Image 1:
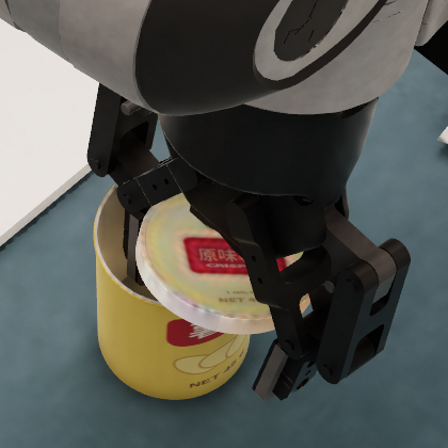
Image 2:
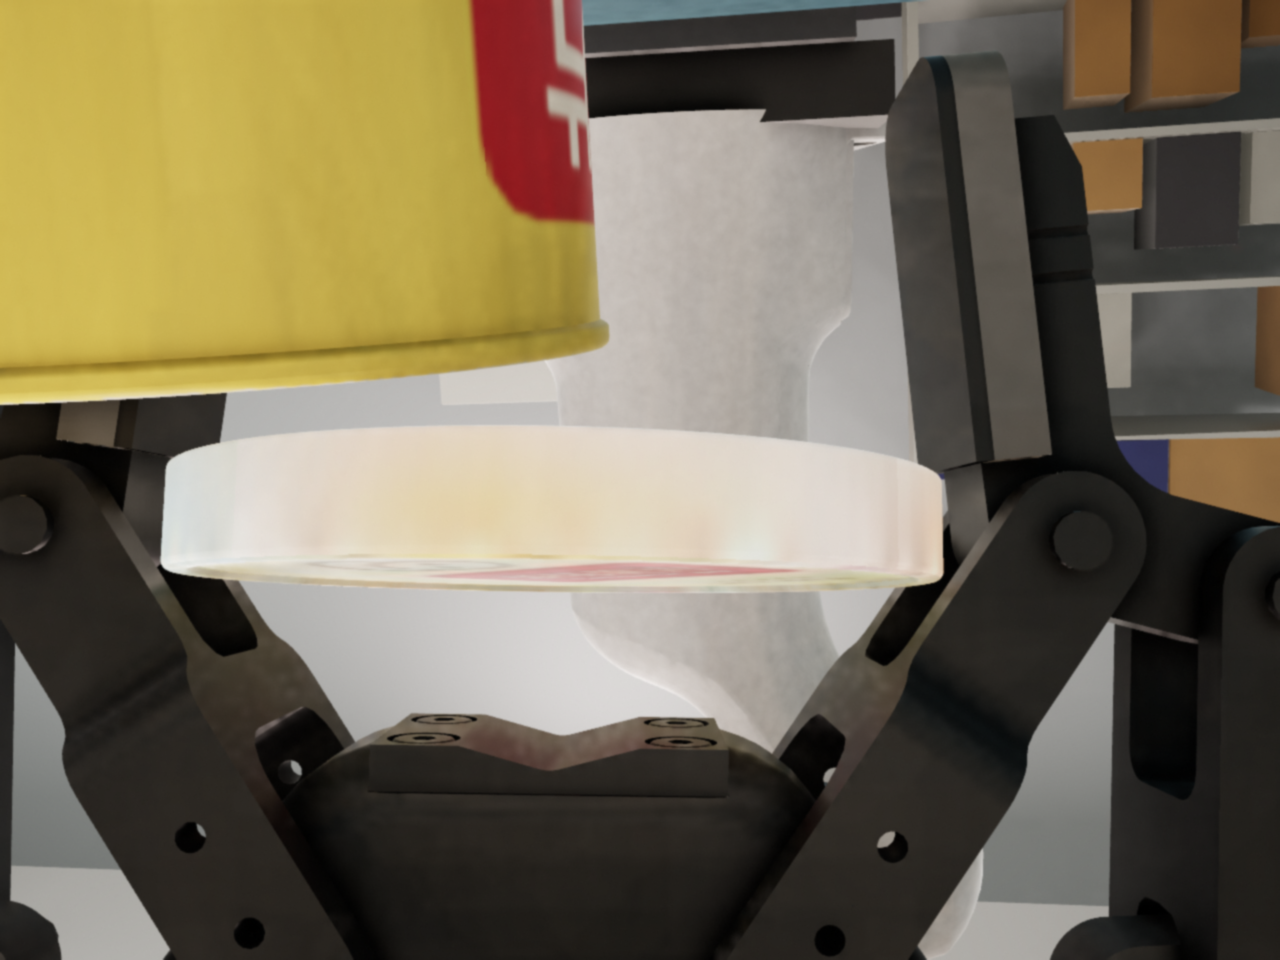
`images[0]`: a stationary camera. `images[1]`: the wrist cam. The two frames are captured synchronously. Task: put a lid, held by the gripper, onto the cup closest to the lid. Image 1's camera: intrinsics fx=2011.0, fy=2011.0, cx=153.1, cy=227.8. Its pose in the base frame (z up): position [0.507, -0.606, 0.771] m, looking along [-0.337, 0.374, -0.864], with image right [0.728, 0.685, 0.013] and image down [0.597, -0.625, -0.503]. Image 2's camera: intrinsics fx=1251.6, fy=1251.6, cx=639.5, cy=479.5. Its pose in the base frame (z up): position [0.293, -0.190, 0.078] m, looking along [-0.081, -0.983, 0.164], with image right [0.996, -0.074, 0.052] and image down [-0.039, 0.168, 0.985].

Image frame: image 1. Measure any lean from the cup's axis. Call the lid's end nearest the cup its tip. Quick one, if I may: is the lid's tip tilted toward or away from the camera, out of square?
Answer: Toward
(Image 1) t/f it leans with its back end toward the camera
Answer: false
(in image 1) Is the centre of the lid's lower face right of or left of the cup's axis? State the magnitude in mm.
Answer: right, 19.4 mm
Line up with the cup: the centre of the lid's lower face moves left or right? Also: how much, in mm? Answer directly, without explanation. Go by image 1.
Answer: left, 19.4 mm
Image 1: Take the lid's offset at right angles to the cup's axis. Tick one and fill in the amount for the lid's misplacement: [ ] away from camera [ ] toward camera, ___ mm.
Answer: Toward camera, 20.4 mm
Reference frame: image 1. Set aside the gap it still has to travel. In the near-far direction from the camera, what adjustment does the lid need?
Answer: Move it farther from the camera.
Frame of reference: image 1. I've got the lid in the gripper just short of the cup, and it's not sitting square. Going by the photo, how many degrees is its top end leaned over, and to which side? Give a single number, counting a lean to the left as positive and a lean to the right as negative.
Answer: -9°
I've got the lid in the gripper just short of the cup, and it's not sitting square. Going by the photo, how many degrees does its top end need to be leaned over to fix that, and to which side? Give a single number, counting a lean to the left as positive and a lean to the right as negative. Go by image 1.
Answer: 9°
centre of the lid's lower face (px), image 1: [226, 264]
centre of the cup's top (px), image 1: [178, 232]
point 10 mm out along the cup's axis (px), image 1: [179, 219]
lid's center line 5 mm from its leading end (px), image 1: [229, 255]
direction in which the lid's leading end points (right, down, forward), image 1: [-0.18, 0.69, 0.71]
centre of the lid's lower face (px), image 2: [561, 486]
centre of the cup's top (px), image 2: [249, 364]
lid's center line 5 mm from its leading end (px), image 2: [560, 538]
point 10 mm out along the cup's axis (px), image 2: [260, 470]
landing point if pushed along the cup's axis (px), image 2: [552, 347]
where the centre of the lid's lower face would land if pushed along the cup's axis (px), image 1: [224, 280]
